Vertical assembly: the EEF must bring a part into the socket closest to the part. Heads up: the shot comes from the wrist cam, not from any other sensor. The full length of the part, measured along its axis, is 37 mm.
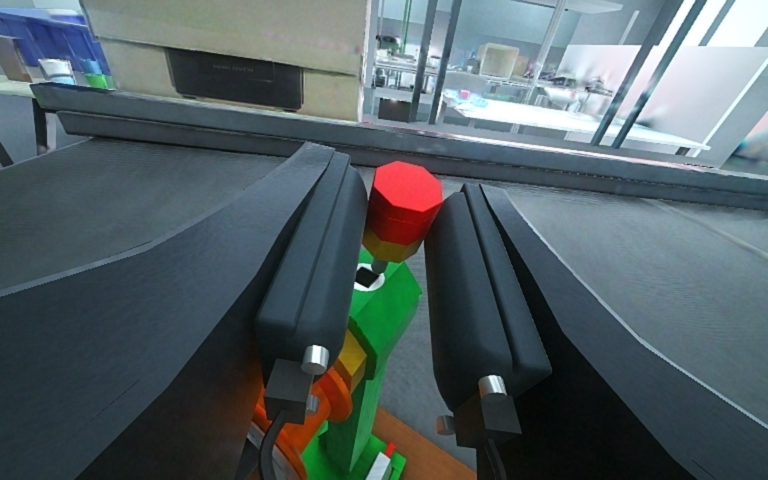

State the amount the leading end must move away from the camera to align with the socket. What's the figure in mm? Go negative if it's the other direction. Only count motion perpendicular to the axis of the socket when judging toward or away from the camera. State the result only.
-2.1
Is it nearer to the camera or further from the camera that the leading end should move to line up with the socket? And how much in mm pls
2.1 mm nearer
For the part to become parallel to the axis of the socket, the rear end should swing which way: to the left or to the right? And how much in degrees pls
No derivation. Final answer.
6° left
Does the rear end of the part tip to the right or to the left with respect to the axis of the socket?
right
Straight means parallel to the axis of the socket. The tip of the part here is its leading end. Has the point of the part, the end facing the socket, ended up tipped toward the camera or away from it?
Away from it
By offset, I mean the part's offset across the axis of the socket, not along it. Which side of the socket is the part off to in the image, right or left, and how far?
Right, 3.8 mm
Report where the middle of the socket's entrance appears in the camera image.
(364, 276)
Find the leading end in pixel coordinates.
(377, 270)
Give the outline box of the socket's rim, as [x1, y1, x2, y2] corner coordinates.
[350, 267, 378, 286]
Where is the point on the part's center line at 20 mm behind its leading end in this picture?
(391, 231)
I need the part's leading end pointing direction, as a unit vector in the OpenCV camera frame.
[-0.21, 0.61, 0.76]
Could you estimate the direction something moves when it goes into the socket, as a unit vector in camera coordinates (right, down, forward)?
[-0.13, 0.81, 0.57]
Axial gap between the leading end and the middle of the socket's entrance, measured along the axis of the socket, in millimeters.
1.6 mm
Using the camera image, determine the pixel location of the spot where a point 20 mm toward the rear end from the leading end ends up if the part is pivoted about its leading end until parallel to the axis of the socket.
(385, 217)
